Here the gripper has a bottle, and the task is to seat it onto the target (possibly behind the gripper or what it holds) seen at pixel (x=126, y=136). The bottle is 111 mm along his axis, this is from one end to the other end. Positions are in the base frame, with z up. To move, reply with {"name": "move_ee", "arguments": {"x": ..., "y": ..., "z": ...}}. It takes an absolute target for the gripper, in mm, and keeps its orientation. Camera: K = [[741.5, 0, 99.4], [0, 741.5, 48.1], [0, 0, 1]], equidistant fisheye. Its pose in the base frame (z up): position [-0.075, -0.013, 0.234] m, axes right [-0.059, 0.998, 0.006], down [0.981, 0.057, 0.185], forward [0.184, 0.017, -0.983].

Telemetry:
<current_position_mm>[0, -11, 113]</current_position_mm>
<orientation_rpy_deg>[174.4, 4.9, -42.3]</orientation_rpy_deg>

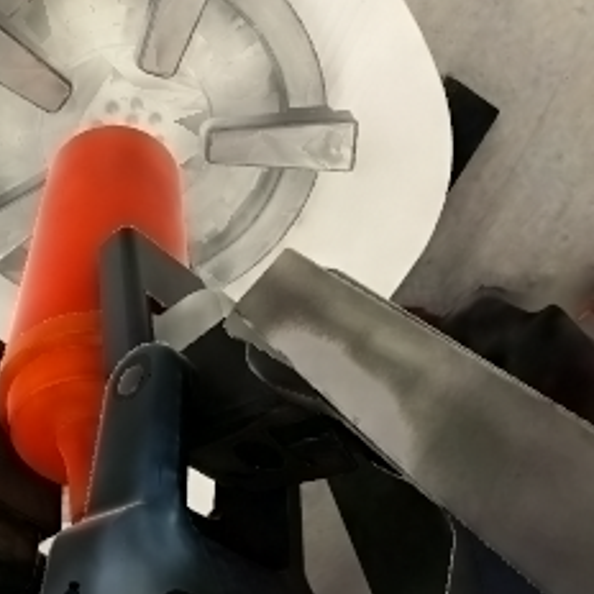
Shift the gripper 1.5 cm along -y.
{"name": "move_ee", "arguments": {"x": 0, "y": -26, "z": 113}}
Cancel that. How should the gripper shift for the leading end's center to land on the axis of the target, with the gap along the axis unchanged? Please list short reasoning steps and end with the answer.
Now at [0, -11, 113]
Move by [-3, 5, 0]
x: 0 - 3 = -3
y: -11 + 5 = -6
z: 113 + 0 = 113
Answer: {"name": "move_ee", "arguments": {"x": -3, "y": -6, "z": 113}}
